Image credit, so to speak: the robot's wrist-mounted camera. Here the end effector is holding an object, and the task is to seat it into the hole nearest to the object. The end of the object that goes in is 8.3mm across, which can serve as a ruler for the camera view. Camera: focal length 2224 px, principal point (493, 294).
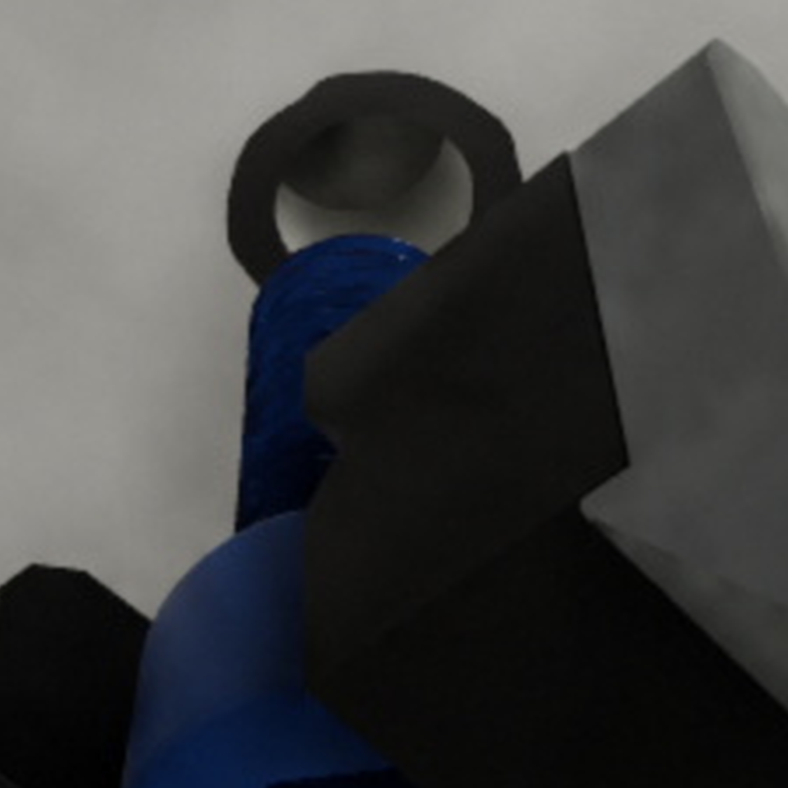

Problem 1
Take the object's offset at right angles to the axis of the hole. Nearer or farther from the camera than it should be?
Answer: nearer
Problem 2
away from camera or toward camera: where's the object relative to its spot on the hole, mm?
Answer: toward camera, 2 mm
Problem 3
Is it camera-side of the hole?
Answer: Yes.
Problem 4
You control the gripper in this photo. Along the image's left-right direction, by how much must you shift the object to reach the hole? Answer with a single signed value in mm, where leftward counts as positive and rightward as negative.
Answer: -2 mm
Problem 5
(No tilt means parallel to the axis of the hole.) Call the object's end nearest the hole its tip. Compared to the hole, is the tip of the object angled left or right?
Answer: Right.
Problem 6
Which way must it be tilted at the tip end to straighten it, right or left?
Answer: left
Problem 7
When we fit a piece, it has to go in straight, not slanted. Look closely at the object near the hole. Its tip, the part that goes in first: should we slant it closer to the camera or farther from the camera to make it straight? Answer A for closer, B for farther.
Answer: B
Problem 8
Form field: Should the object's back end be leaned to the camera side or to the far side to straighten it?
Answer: The back end should be leaned 3.1° to the camera side.
